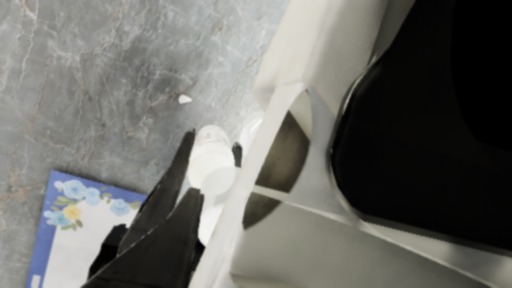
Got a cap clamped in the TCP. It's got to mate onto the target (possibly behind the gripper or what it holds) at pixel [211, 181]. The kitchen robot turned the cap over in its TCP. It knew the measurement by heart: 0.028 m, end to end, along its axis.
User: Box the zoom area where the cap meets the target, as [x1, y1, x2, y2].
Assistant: [170, 140, 280, 250]
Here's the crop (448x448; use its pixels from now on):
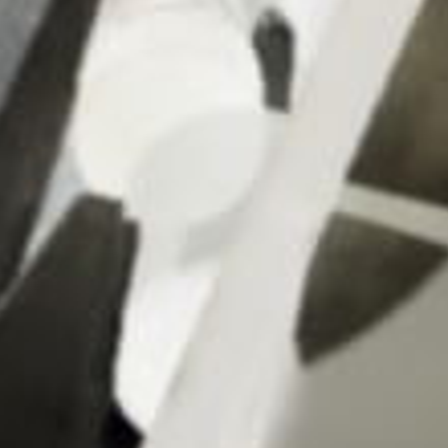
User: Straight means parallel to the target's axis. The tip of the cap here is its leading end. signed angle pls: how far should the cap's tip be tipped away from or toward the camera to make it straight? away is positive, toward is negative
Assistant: +4°
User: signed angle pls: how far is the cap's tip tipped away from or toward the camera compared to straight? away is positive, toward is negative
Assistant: -4°
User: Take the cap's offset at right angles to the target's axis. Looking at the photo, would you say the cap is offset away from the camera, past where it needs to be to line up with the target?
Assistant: Yes
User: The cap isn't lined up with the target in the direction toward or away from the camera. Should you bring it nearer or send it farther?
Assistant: Nearer
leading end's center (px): (236, 202)
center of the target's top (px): (169, 168)
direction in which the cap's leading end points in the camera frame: [-0.09, -0.42, 0.90]
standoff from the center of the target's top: 5.8 mm
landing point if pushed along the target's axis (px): (236, 178)
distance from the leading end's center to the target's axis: 8.0 mm
